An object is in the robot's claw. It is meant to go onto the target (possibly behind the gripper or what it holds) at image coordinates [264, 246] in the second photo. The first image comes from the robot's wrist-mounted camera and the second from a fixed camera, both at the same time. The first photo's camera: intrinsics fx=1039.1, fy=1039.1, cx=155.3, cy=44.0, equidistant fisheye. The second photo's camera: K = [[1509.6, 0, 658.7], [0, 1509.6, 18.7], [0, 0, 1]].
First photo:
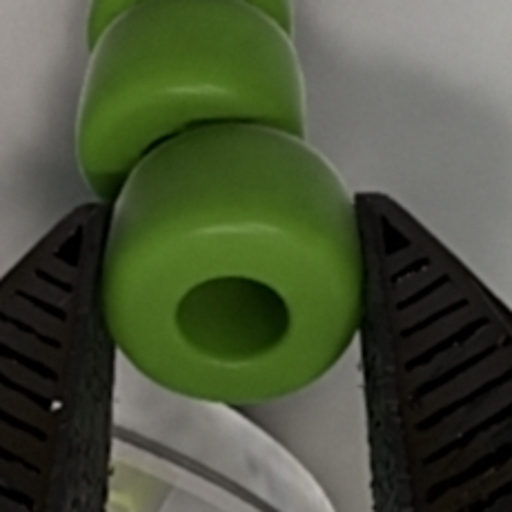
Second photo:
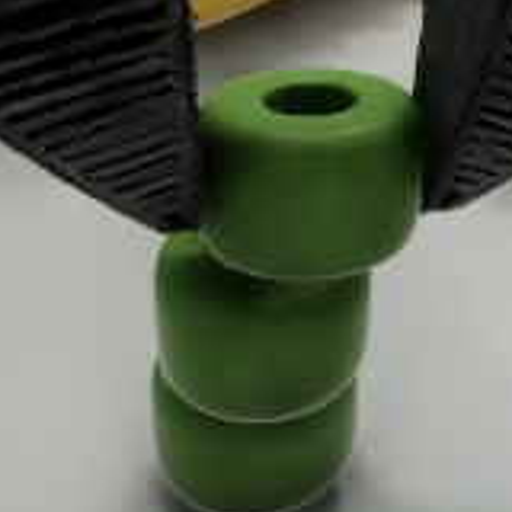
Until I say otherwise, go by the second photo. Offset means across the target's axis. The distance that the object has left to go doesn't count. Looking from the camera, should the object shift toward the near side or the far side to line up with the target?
Far side
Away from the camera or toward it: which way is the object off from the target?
toward
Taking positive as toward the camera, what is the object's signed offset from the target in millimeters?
+3.2 mm
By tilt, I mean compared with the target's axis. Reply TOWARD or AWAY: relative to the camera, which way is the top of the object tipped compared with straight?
AWAY
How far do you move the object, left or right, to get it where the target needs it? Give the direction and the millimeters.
5.8 mm left
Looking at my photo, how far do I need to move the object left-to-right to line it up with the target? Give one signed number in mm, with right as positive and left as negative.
-5.8 mm
